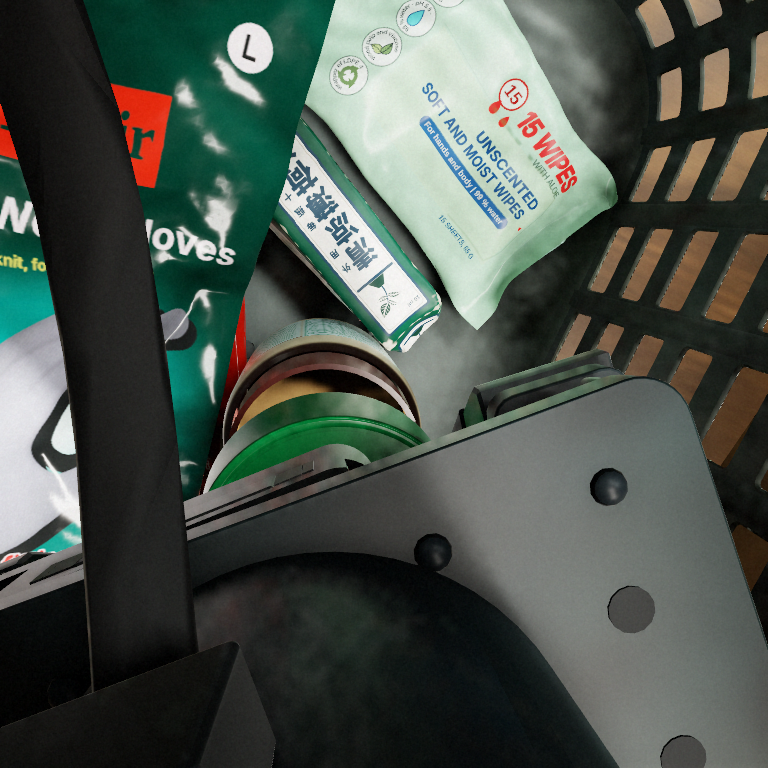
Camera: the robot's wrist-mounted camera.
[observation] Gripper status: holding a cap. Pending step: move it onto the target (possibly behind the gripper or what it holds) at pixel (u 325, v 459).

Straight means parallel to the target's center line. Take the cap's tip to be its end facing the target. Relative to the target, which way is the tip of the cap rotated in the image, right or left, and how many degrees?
Left, 2 degrees

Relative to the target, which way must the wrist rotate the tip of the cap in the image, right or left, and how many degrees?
Right, 2 degrees

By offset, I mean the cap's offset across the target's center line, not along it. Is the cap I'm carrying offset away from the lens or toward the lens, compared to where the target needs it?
It's offset away from the lens.

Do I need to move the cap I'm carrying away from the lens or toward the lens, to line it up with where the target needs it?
I need to move it toward the lens.

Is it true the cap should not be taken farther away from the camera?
Yes
